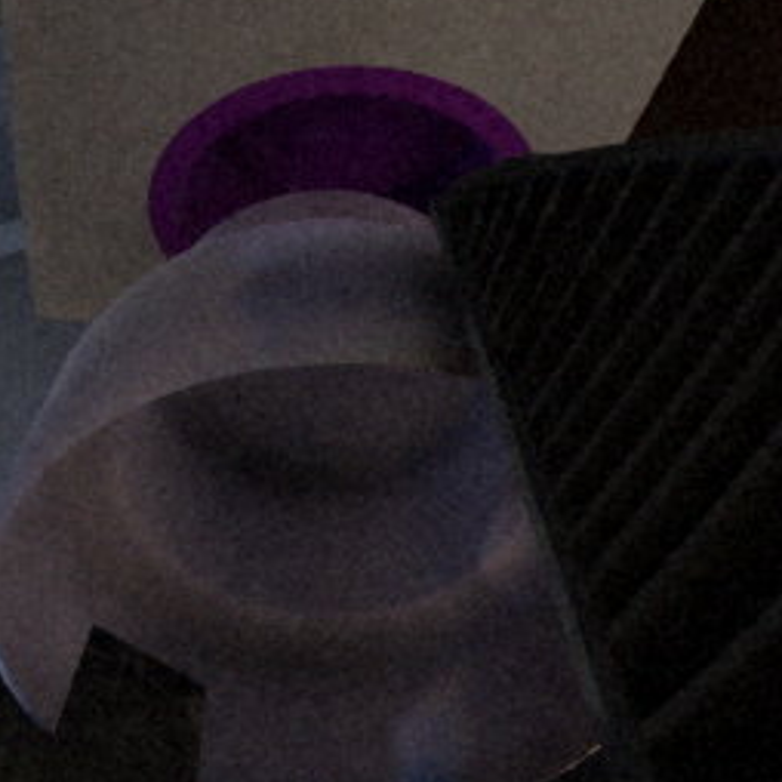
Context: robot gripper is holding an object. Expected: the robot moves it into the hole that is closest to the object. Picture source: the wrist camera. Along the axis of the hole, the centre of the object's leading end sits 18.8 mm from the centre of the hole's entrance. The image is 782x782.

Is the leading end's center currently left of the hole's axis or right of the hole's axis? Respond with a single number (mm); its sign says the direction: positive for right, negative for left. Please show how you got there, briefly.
Leading end at (327, 344), hole at (345, 216)
Gap along the axis ≈ 18.8 mm
Pushed straight in, it lands at (323, 236)
Its miss has a component of 22.7 px left
Scale that way ≈ 6.86 px/mm
Offset = 22.7 / 6.86 = 3.3 mm
Final answer: -3.3
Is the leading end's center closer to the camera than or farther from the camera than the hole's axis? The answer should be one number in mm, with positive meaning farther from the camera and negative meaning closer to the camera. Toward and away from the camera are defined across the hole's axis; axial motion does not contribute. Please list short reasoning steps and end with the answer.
Leading end at (327, 344), hole at (345, 216)
Gap along the axis ≈ 18.8 mm
Pushed straight in, it lands at (323, 236)
Its miss has a component of 18.9 px farther from the camera
Scale that way ≈ 4.37 px/mm
Offset = 18.9 / 4.37 = 4.3 mm
Final answer: 4.3
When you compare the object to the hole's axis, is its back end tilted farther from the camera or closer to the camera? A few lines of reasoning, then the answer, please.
If it were straight, the object would be seen about 58° from end-on
It's seen about 30° from end-on
Its back end leans 58 - 30 = 28° closer to the camera, so its leading end points farther from the camera
Final answer: Closer
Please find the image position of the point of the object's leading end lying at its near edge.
(319, 187)
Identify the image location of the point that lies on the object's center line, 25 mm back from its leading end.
(330, 453)
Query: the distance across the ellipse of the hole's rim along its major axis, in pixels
329
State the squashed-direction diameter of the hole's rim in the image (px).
215
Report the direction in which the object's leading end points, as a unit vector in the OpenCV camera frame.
[-0.07, -0.43, 0.90]
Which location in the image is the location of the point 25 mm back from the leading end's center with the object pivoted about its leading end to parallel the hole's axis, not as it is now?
(333, 516)
